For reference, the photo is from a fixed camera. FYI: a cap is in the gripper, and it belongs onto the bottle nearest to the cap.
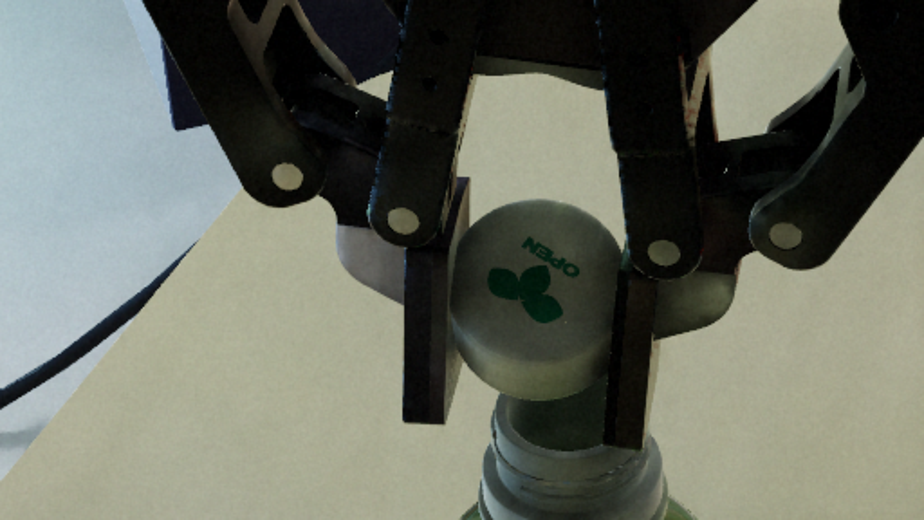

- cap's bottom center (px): [541, 319]
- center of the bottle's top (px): [569, 407]
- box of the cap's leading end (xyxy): [452, 238, 630, 402]
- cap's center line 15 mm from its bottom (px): [537, 283]
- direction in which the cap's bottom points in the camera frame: [0.06, 0.40, 0.91]
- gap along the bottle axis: 15.9 mm
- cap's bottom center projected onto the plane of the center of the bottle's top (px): [545, 389]
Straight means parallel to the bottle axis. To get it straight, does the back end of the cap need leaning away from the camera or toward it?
Away from the camera
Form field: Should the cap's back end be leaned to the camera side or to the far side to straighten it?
The back end should be leaned 25° to the far side.
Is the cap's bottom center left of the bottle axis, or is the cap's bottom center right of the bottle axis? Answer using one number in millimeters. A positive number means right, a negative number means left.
-4.0
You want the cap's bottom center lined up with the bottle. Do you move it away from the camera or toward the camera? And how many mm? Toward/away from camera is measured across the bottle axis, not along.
toward, 4.7 mm
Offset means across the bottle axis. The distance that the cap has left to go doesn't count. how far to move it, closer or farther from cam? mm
closer, 4.7 mm
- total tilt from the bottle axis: 25°
